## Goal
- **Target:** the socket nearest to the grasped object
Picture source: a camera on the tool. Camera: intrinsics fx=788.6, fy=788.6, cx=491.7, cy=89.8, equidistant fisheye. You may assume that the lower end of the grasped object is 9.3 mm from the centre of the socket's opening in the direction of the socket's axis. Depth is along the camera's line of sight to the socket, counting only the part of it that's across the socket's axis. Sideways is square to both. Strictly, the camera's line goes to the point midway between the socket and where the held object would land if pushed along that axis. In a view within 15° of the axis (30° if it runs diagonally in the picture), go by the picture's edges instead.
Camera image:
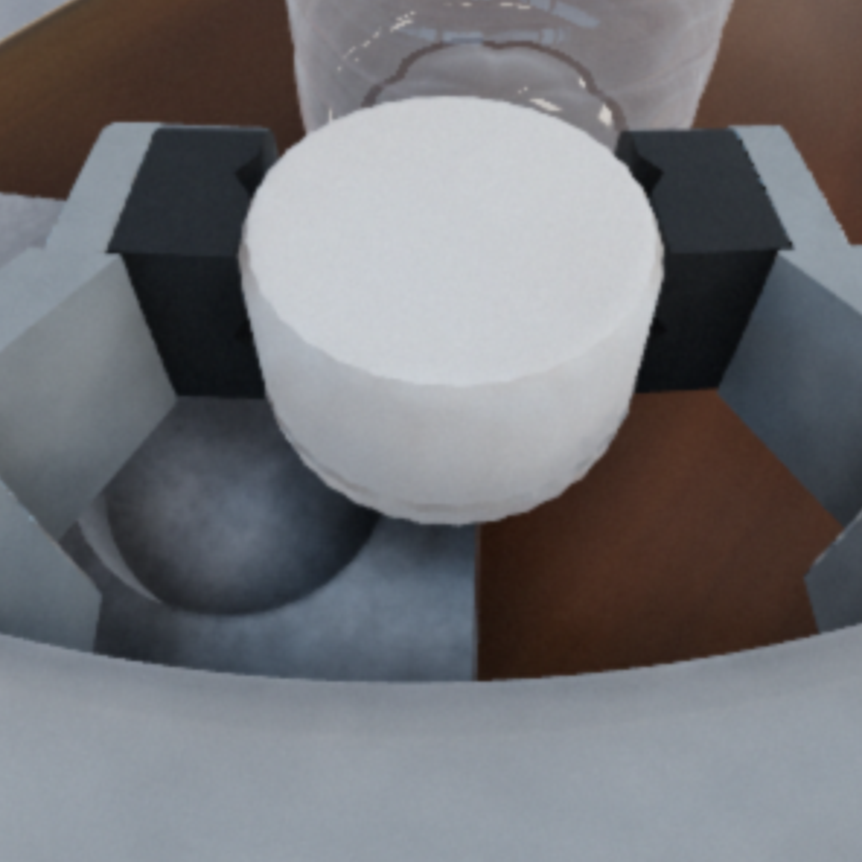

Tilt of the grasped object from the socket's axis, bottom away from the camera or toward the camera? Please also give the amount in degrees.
toward, 9.4 degrees

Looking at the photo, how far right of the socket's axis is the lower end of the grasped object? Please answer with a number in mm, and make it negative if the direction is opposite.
22
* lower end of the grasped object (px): (449, 364)
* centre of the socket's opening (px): (222, 450)
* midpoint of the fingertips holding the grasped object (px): (446, 176)
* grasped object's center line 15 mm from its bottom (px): (451, 244)
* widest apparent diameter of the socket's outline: 328 px
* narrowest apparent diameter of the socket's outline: 308 px
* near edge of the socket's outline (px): (265, 612)
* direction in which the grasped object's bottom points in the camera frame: [-0.05, 0.82, 0.57]
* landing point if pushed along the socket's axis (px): (447, 404)
